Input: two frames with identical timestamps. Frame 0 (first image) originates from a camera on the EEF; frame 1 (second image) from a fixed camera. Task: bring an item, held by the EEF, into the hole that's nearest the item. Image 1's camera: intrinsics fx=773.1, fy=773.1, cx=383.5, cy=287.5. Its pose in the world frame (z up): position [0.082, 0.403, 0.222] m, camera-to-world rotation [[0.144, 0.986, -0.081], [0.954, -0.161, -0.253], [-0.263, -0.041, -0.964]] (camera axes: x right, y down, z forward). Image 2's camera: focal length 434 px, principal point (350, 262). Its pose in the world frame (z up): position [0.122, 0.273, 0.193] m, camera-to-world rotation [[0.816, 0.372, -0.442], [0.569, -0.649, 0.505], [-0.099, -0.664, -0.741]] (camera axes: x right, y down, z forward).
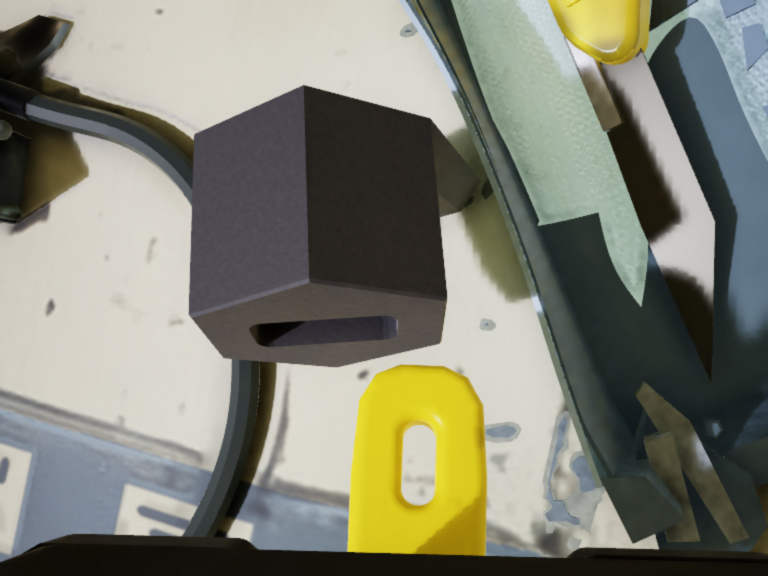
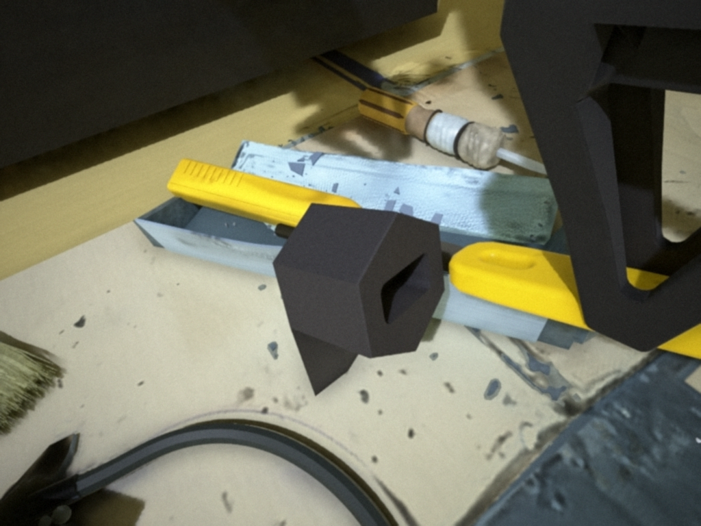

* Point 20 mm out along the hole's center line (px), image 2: (462, 300)
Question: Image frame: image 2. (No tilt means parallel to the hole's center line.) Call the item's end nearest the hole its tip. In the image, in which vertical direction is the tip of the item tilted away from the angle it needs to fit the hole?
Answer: Up
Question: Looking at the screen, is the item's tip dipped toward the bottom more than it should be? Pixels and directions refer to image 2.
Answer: No
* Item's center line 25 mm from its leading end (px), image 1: (417, 506)
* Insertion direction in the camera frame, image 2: [-0.75, -0.16, 0.64]
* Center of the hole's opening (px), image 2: (407, 287)
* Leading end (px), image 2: (459, 261)
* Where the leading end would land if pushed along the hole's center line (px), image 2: (434, 257)
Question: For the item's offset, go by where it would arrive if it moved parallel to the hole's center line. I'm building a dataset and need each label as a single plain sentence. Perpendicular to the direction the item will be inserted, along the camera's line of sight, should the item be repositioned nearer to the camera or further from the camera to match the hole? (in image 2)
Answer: It should be repositioned nearer to the camera.
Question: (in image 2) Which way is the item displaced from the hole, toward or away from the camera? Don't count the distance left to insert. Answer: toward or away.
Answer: away
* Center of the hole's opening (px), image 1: (325, 332)
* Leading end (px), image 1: (422, 369)
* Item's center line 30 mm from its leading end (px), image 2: (545, 282)
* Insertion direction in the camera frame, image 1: [-0.06, -0.93, 0.36]
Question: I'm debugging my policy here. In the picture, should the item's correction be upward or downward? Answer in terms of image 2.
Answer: Downward
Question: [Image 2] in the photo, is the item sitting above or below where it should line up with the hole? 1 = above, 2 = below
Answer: 1
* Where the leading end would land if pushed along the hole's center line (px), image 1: (418, 321)
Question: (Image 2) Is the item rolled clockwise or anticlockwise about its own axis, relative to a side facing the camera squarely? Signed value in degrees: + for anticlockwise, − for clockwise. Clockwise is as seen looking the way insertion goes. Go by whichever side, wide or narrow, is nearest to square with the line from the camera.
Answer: 32
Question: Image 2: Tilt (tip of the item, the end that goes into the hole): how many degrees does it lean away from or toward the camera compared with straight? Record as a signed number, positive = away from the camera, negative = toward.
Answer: 5°
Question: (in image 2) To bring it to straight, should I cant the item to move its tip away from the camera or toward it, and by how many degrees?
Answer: Tip toward the camera, 5°
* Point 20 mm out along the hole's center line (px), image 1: (329, 434)
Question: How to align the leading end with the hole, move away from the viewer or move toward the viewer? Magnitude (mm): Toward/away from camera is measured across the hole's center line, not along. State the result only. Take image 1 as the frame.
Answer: Away, 3 mm
